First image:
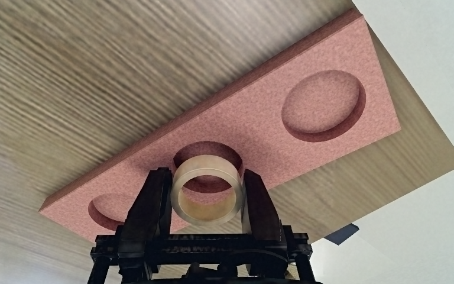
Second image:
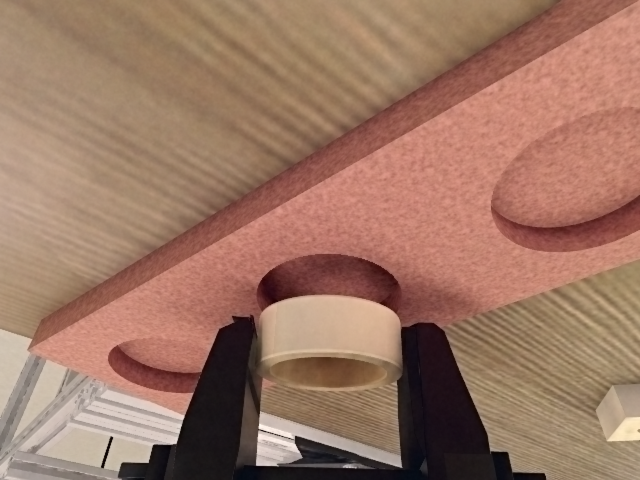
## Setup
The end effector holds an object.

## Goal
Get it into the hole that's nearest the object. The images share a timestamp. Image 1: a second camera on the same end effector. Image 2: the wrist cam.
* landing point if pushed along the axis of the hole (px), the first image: [207, 172]
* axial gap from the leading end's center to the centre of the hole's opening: 9 mm
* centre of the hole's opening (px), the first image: [207, 169]
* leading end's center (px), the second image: [329, 321]
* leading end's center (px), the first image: [207, 183]
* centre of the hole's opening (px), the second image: [329, 300]
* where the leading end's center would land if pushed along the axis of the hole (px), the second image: [329, 295]
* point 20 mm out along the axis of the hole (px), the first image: [207, 194]

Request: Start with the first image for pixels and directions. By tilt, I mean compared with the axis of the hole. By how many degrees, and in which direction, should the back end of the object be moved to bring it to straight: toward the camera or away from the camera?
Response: 11.5°, away from the camera
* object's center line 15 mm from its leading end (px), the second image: [328, 374]
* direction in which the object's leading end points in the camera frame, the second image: [0.03, -0.86, 0.50]

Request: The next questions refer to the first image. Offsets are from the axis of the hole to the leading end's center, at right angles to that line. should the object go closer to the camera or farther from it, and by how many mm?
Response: closer to the camera, 3 mm

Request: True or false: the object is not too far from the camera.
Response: False
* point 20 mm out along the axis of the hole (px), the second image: [329, 360]
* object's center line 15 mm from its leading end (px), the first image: [207, 199]

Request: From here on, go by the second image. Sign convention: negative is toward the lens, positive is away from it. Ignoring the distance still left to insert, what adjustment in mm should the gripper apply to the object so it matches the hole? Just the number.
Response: 3
